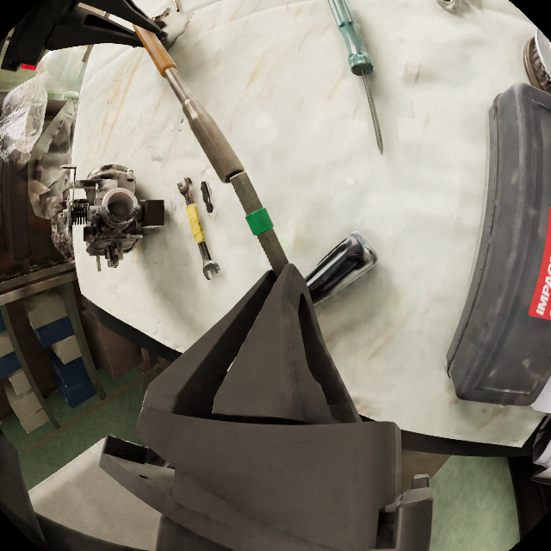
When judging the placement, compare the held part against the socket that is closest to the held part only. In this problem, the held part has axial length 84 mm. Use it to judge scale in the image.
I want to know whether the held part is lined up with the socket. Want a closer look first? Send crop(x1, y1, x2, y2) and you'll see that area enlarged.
crop(220, 150, 330, 260)
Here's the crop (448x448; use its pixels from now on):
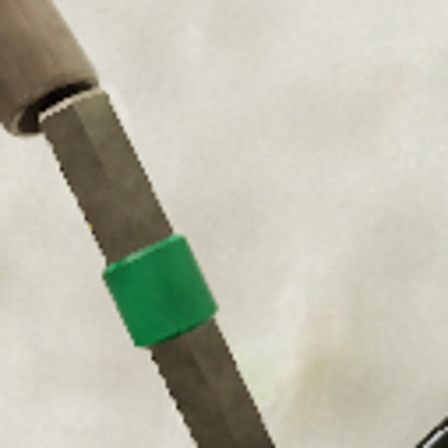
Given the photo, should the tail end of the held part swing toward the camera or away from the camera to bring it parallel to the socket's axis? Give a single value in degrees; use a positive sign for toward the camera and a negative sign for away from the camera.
14
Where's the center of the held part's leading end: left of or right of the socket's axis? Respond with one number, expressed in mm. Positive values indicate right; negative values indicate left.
1.6
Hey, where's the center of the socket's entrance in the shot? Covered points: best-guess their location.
(55, 108)
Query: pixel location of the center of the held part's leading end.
(69, 103)
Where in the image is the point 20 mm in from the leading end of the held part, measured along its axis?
(146, 263)
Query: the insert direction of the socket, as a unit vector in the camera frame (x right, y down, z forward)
[-0.50, -0.86, -0.03]
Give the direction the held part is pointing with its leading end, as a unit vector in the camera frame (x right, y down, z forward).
[-0.42, -0.87, -0.27]
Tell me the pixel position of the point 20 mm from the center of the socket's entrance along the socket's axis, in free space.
(142, 253)
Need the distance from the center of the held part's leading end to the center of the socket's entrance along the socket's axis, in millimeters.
1.2
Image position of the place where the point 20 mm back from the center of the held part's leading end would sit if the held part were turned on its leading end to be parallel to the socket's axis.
(158, 251)
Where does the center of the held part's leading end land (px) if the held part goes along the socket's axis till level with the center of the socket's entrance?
(64, 95)
